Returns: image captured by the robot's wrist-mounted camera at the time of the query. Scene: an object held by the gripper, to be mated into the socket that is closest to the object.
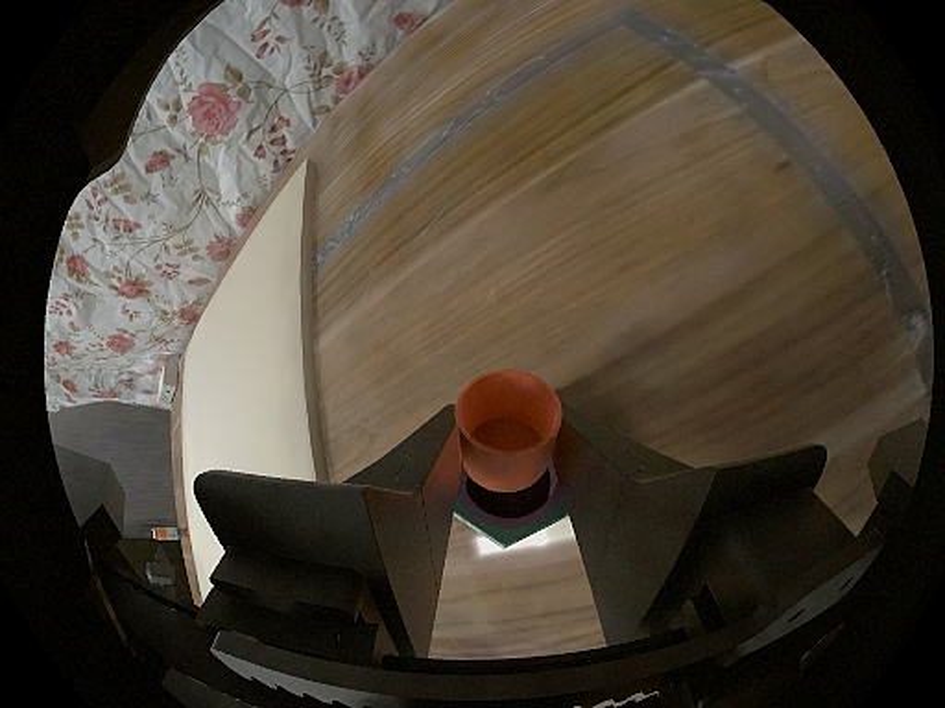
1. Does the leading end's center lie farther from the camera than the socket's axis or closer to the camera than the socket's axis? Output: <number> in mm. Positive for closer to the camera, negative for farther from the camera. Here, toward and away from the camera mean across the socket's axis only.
-4.3
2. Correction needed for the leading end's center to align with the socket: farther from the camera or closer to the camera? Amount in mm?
Closer, 4.3 mm
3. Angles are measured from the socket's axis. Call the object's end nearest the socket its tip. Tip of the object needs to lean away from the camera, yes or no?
Yes
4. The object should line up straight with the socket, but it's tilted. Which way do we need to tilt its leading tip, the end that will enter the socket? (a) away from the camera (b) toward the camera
a
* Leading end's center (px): (505, 453)
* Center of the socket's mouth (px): (510, 472)
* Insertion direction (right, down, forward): [0.07, 0.55, 0.83]
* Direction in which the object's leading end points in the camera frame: [0.03, 0.70, 0.71]
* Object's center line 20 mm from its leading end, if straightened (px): (506, 431)
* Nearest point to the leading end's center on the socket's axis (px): (510, 466)
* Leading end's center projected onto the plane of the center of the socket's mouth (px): (504, 459)
